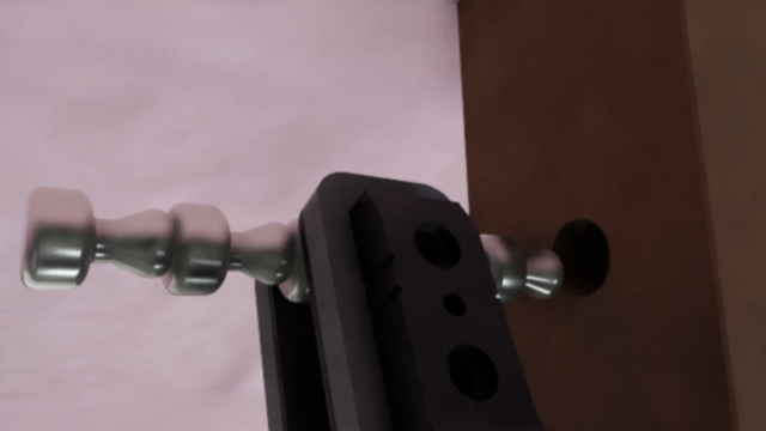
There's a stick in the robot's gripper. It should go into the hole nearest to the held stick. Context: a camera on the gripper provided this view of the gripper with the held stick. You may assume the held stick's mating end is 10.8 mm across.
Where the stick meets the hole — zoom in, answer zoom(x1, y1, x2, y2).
zoom(470, 180, 640, 350)
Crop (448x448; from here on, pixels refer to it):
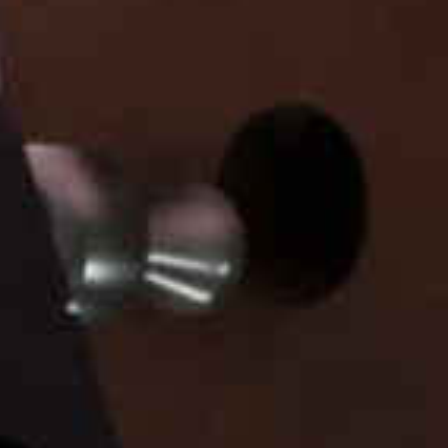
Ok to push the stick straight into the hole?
Not yet. Shift the stick 3.0 mm toward the top of the picture and 1.9 mm to the near side. Then slide it straight in.
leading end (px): [209, 248]
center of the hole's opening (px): [286, 206]
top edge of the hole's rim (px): [289, 101]
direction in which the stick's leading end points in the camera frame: [0.86, 0.08, 0.50]
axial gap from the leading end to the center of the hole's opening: 4.9 mm
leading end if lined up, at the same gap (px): [230, 203]
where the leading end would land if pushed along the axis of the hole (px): [264, 250]
